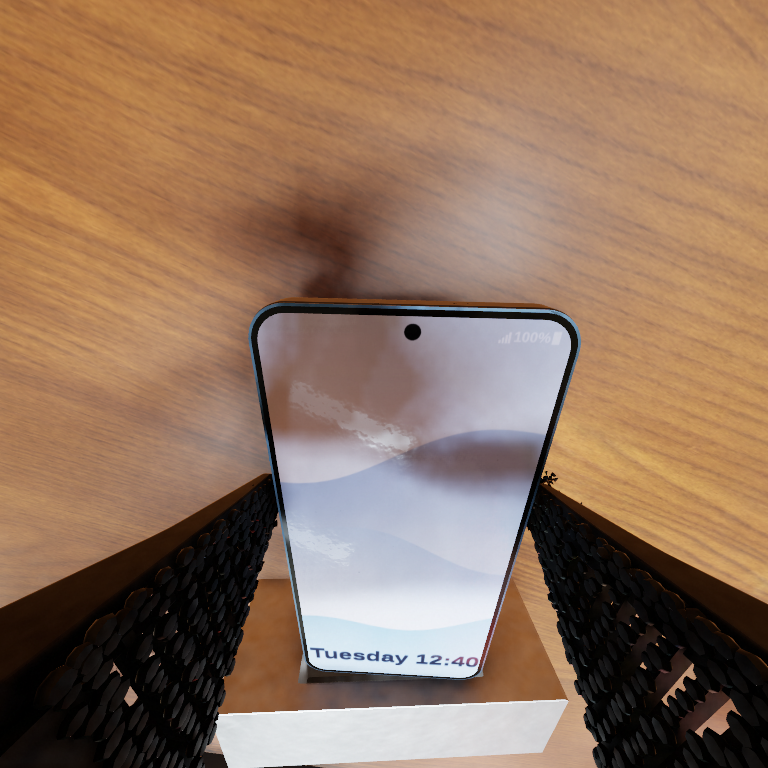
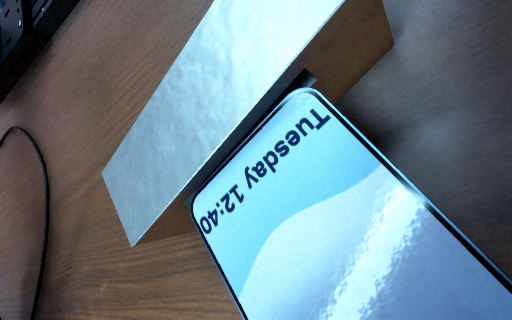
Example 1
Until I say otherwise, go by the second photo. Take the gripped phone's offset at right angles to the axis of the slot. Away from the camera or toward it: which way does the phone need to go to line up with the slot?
away

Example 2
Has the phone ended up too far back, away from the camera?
No

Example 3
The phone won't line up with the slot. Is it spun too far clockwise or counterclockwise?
It's spun 5° too far clockwise.

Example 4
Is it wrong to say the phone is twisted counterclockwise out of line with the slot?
Yes

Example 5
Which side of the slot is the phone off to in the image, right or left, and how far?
Left, 0.7 mm

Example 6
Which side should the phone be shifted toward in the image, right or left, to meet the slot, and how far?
Right, 0.7 mm

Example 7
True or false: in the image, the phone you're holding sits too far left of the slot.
True

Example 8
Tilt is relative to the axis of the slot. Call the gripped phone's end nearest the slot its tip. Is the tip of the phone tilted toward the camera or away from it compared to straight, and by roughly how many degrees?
Away from the camera, 2°
